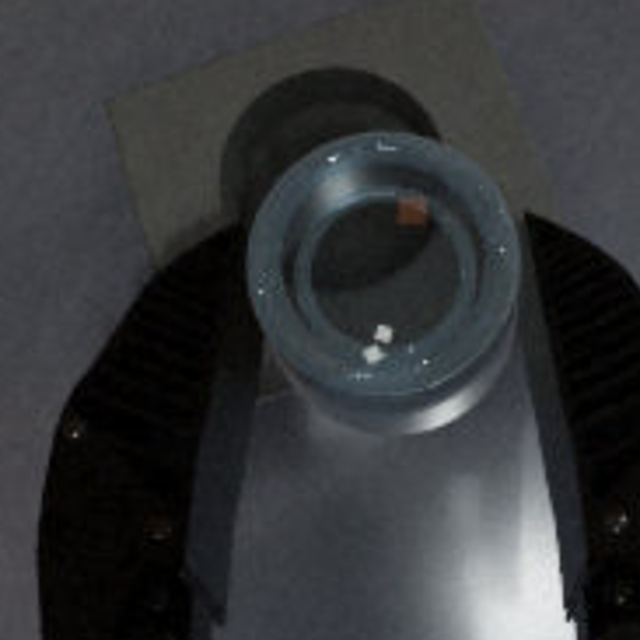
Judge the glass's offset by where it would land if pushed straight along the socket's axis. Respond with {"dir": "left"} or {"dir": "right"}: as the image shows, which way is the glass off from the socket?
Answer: {"dir": "right"}

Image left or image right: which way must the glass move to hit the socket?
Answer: Image left

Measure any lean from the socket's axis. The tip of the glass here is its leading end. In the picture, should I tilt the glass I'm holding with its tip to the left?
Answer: Yes

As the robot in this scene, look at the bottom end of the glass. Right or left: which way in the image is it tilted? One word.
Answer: right

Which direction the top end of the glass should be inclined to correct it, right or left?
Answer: It should be inclined to the right.

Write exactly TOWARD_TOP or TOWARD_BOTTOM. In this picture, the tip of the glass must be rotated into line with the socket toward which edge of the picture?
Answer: TOWARD_TOP

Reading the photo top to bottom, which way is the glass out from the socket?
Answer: Toward the bottom
